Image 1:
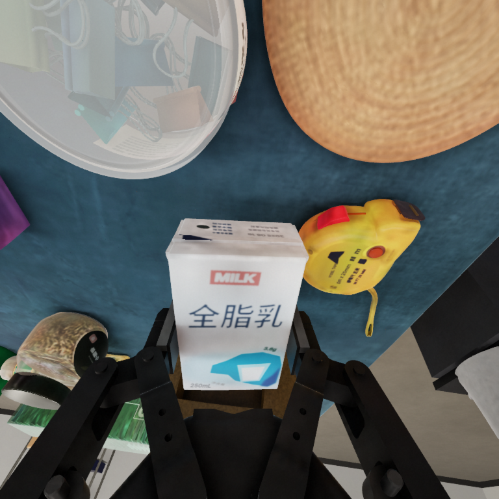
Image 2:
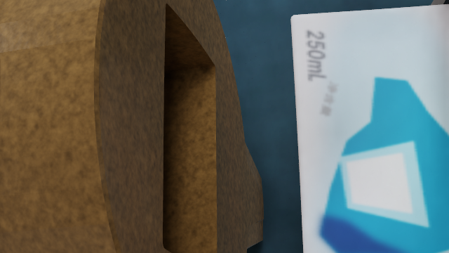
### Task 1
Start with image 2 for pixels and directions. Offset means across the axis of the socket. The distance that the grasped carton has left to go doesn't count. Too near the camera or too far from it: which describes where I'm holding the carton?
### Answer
Too near the camera.
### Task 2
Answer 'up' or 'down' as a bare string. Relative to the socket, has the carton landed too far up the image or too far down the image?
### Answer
down
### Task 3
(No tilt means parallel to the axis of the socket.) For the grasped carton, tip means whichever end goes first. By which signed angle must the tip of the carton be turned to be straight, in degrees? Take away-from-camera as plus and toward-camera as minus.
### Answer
+10°
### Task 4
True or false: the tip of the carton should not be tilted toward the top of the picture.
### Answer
True
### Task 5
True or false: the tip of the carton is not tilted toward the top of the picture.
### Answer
False
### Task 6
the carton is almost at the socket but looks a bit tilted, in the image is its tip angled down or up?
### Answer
its tip is angled up.
